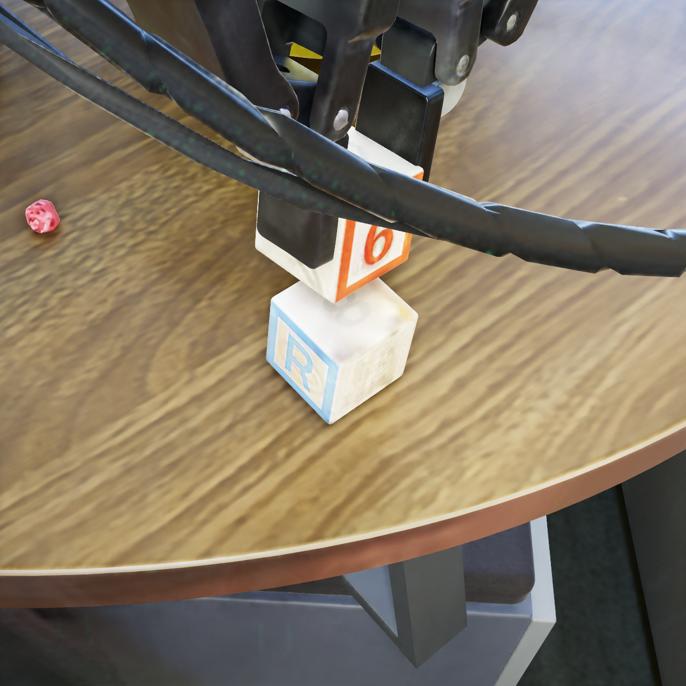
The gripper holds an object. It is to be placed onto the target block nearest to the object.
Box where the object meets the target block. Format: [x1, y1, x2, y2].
[200, 80, 510, 390]
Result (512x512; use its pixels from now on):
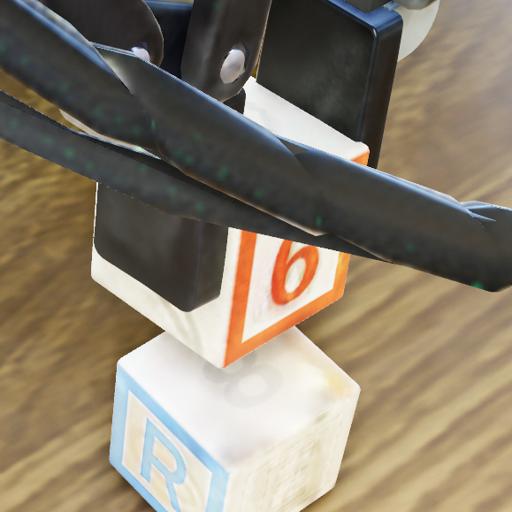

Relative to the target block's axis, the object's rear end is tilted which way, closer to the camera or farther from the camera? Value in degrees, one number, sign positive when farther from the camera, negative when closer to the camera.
11

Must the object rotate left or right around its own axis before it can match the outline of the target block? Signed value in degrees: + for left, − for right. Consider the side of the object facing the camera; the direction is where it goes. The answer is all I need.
4

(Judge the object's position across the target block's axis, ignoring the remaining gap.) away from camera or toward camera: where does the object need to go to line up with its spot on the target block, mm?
toward camera, 11 mm

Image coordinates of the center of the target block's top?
(239, 372)

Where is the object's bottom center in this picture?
(217, 288)

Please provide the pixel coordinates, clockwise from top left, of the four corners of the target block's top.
(113, 359), (247, 278), (365, 385), (231, 475)

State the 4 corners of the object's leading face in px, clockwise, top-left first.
(85, 277), (214, 212), (347, 299), (220, 373)

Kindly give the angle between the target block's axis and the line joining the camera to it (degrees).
39°

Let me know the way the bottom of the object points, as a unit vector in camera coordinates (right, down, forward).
[-0.11, 0.74, 0.67]

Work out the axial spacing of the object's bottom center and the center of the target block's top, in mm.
6 mm

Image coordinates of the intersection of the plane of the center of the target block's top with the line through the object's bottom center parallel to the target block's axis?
(214, 314)
